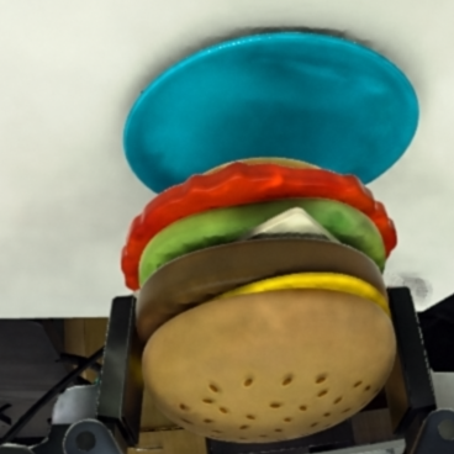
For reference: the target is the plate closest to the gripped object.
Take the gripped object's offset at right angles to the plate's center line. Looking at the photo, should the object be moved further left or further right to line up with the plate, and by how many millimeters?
Further right, 10 mm
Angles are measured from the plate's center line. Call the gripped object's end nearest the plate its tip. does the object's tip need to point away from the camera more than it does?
no
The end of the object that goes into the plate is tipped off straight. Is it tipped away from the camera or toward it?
away
